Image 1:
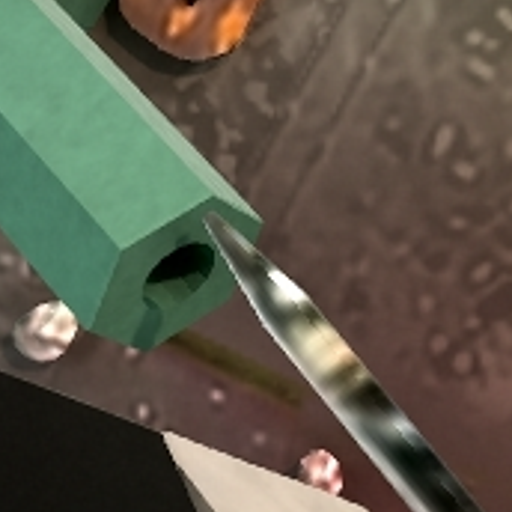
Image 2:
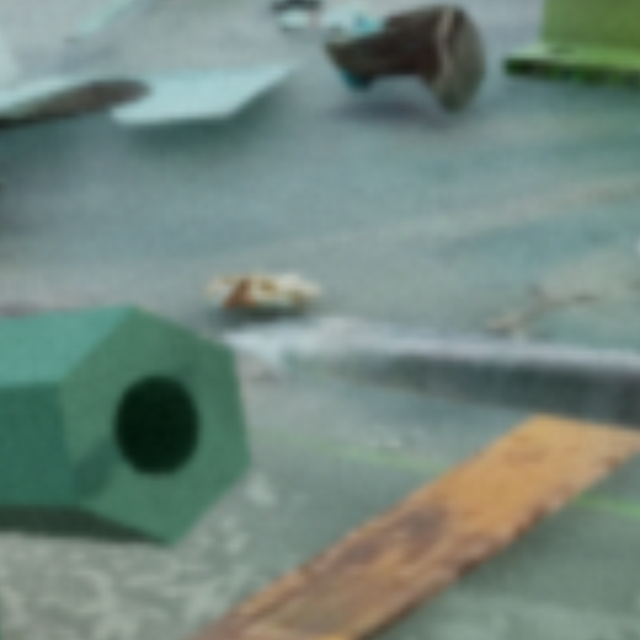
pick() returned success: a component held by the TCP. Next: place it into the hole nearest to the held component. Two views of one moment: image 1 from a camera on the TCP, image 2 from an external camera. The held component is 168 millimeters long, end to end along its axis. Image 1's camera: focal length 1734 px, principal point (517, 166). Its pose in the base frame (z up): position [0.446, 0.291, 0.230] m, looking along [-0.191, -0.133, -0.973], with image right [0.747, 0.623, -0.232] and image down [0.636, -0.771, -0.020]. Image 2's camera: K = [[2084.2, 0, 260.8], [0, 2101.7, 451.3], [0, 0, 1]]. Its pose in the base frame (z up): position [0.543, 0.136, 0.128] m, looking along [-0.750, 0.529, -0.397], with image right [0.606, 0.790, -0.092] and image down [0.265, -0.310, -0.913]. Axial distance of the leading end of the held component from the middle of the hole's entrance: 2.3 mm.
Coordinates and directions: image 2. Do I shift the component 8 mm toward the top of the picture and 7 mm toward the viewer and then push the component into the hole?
No. That move goes the wrong way. Tilt the component's rear end 6° toward the top of the picture and 4° away from the viewer, pivoting on its leading end. Move the component 8 mm toward the bottom of the picture and 7 mm toward the viewer. Then guide it straight in.
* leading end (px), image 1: (208, 215)
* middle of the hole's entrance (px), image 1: (178, 276)
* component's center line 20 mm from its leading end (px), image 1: (320, 354)
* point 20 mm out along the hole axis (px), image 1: (287, 397)
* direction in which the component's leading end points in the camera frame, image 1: [-0.63, -0.69, 0.36]
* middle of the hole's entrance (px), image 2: (157, 426)
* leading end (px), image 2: (232, 335)
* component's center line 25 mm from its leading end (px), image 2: (377, 356)
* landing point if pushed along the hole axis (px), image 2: (218, 336)
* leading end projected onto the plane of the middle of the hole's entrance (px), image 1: (196, 202)
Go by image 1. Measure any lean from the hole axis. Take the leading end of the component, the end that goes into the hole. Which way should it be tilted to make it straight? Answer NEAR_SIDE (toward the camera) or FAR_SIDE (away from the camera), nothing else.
FAR_SIDE
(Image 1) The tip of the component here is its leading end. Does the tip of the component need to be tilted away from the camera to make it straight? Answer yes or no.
yes
